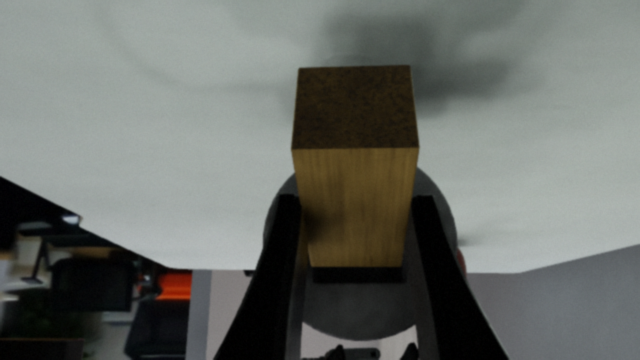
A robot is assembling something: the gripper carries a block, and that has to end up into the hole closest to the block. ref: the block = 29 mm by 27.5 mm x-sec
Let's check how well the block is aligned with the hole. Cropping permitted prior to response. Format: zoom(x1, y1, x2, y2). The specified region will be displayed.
zoom(220, 40, 540, 360)
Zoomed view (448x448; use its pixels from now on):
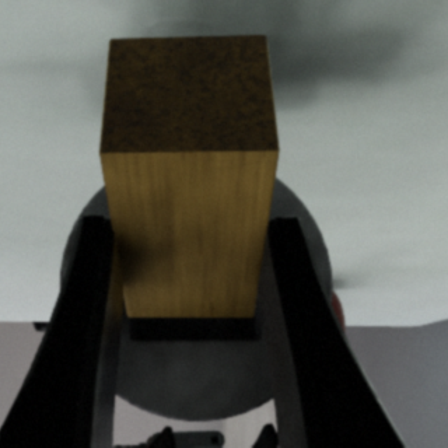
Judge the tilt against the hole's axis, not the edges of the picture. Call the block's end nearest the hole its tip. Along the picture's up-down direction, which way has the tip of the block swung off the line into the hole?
Downward
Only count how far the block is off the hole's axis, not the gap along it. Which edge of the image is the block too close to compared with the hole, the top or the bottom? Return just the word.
top
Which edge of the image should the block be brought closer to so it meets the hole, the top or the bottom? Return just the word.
bottom
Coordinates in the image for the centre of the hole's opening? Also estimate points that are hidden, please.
(194, 278)
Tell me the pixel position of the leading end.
(189, 265)
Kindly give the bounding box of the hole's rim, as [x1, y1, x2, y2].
[129, 217, 262, 340]
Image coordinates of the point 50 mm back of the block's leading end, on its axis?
(188, 123)
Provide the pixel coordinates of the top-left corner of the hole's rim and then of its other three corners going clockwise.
(130, 219), (256, 217), (262, 340), (129, 340)
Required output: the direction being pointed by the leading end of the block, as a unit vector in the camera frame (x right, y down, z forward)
[0.06, 0.59, 0.80]
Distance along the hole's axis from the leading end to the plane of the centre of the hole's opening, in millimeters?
Can't tell exactly when looking along the axis: about 0 to 14 mm. A look from the side would settle it.
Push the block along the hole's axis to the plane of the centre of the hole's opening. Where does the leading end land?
(189, 270)
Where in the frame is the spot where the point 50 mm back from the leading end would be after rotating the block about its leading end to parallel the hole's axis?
(188, 211)
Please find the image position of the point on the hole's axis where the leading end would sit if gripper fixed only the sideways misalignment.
(194, 272)
